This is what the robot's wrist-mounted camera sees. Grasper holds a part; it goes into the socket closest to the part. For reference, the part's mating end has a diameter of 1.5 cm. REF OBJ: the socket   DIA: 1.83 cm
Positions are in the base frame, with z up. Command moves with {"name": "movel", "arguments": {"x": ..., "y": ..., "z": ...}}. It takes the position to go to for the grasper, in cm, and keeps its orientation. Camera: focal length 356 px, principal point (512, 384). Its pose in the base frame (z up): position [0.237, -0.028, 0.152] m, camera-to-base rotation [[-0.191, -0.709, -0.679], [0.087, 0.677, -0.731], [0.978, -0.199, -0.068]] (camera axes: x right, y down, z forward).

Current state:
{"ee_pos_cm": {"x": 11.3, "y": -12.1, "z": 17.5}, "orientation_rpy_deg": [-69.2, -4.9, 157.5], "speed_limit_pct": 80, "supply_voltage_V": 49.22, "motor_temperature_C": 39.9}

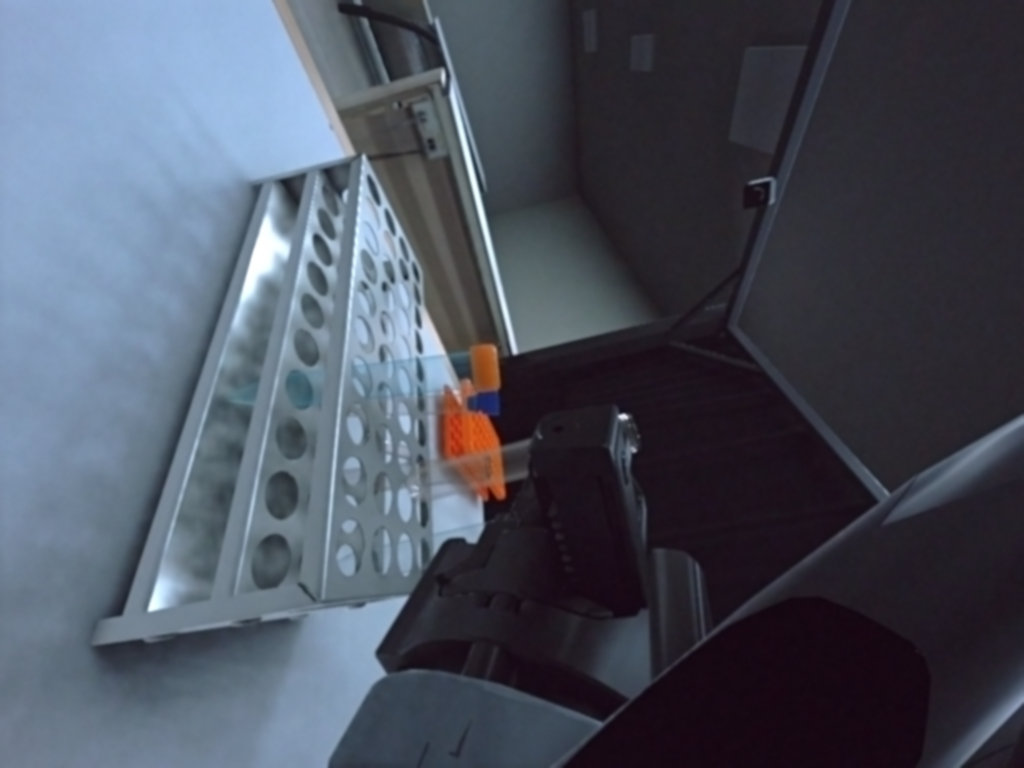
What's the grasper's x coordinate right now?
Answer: 11.3 cm
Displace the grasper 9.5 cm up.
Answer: {"name": "movel", "arguments": {"x": 11.3, "y": -12.1, "z": 27.0}}
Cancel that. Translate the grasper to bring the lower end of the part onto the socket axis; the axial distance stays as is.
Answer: {"name": "movel", "arguments": {"x": 11.4, "y": -12.0, "z": 17.5}}
